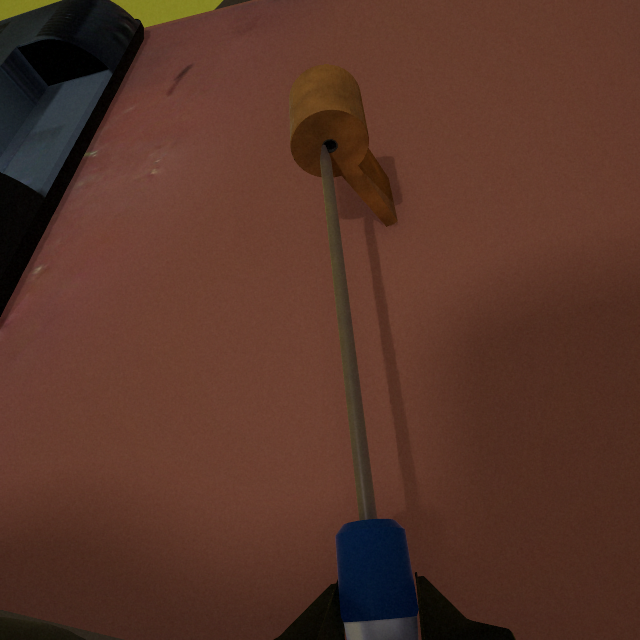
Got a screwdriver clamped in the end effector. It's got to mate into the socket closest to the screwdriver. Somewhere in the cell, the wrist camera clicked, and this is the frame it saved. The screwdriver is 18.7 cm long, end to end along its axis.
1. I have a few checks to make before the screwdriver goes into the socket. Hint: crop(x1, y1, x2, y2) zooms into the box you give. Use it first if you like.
crop(270, 110, 370, 210)
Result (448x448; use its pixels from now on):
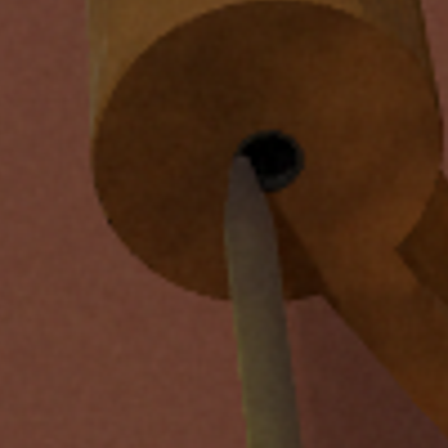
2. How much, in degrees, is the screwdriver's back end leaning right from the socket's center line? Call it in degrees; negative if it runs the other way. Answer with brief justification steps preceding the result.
Leading end at (241, 163)
30 mm back along its center line: (272, 425)
If it were straight, that would be at (264, 410)
The difference has a component of 6.4 px right
At about 13.45 px/mm, that's 6.4 / 13.45 = 0.5 mm
Its back end leans asin(0.5 / 30) = 1° that way, so its leading end points left
=> +1
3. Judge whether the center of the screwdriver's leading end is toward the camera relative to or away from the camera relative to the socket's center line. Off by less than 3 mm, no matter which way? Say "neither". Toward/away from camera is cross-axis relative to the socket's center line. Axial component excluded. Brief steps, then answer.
Leading end at (241, 163), socket at (268, 161)
Gap along the axis ≈ 0.2 mm
Pushed straight in, it lands at (241, 162)
Its miss has a component of 2.5 px toward the camera
Scale that way ≈ 10.59 px/mm
Offset = 2.5 / 10.59 = 0.2 mm
=> neither
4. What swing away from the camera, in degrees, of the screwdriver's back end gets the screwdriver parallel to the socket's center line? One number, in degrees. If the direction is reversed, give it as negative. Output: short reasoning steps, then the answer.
If it were straight, the screwdriver would be seen about 35° from end-on
It's seen about 38° from end-on
Its back end leans 38 - 35 = 3° away from the camera, so its leading end points toward the camera
=> -3
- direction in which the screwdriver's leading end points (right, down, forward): [-0.07, -0.85, 0.53]
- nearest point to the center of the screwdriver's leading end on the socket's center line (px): (268, 163)
